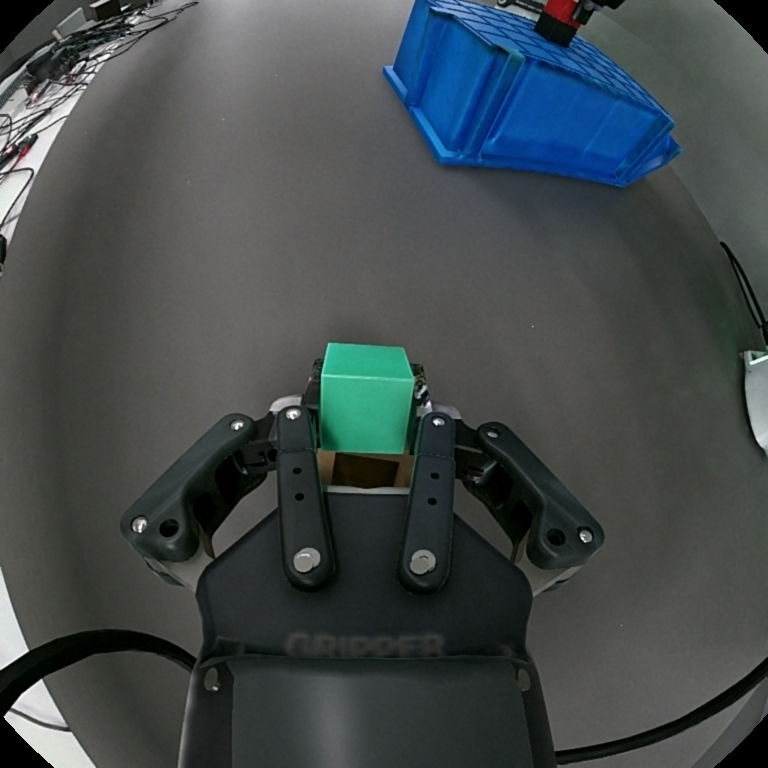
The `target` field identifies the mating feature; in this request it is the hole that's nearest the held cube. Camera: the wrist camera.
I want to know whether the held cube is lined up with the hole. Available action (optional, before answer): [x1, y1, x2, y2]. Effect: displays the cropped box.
[250, 320, 490, 560]
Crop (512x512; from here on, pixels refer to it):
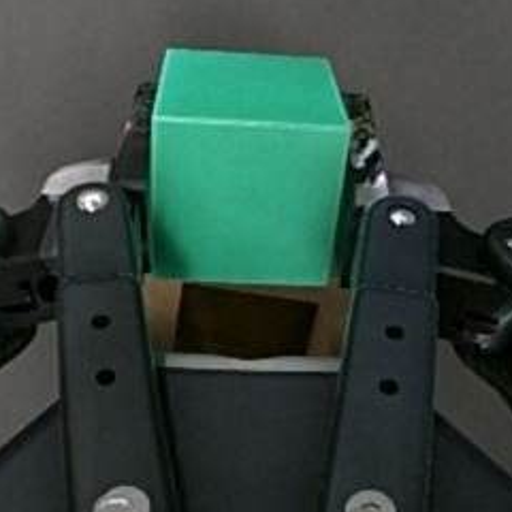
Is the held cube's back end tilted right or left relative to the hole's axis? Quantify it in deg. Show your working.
Leading end at [238, 234]
30 mm back along its center line: [248, 107]
If it were straight, that would be at [264, 100]
The difference has a component of 13.8 px left
At about 5.01 px/mm, that's 13.8 / 5.01 = 2.8 mm
Its back end leans asin(2.8 / 30) = 5° that way, so its leading end points right
Answer: Left, 5°
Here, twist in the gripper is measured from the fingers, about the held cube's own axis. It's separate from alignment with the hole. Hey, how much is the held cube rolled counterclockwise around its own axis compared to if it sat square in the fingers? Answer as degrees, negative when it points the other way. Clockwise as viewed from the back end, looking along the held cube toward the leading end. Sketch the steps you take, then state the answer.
Across its leading end, its midline runs from [156, 230] to [318, 237]
Square in the fingers, that would run from [157, 228] to [318, 239]
So it's rolled about 2° counterclockwise
Answer: 2
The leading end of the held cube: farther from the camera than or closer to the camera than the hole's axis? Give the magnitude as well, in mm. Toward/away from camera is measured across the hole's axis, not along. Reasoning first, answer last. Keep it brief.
Leading end at [238, 234], hole at [252, 328]
Gap along the axis ≈ 25.3 mm
Pushed straight in, it lands at [218, 333]
Its miss has a component of 12.0 px closer to the camera
Scale that way ≈ 2.16 px/mm
Offset = 12.0 / 2.16 = 5.6 mm
Answer: Closer, 5.6 mm
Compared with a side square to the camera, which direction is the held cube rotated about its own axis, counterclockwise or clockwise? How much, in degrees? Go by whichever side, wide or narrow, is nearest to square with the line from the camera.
Counterclockwise, 3°
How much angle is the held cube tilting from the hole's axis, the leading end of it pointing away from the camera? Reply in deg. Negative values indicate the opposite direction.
11
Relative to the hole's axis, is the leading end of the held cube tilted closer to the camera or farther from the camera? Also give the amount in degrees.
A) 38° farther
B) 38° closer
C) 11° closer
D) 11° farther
D
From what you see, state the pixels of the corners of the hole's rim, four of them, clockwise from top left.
[182, 281], [318, 303], [335, 380], [171, 357]
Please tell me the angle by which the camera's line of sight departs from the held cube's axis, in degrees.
56°
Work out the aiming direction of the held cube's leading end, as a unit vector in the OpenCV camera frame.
[-0.10, 0.89, 0.44]
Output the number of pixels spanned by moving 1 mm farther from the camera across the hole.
2.1
